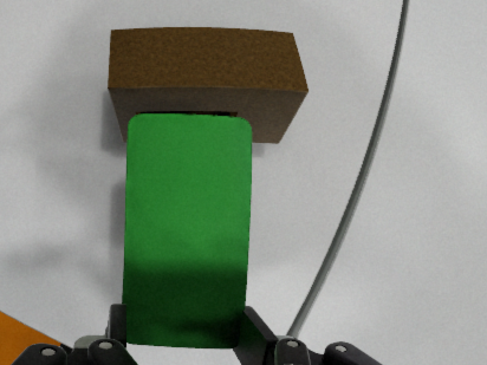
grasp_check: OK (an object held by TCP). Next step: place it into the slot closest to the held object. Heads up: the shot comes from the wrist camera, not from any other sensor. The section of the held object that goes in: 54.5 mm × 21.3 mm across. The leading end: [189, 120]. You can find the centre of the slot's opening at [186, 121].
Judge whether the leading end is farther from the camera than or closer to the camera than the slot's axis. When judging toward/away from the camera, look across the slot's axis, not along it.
closer
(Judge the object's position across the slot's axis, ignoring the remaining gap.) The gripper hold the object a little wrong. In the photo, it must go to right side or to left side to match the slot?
Left side
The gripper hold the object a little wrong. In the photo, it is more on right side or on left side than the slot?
Right side
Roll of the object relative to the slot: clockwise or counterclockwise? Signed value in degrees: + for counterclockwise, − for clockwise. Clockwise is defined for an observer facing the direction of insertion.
0
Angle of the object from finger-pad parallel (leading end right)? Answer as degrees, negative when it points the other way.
0
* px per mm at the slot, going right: 1.8
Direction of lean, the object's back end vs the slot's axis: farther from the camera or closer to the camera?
farther
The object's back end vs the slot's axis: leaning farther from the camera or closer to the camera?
farther
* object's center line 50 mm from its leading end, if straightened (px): [193, 224]
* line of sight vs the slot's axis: 59°
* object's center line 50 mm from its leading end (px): [187, 228]
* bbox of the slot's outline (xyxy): [135, 111, 237, 131]
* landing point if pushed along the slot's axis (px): [187, 86]
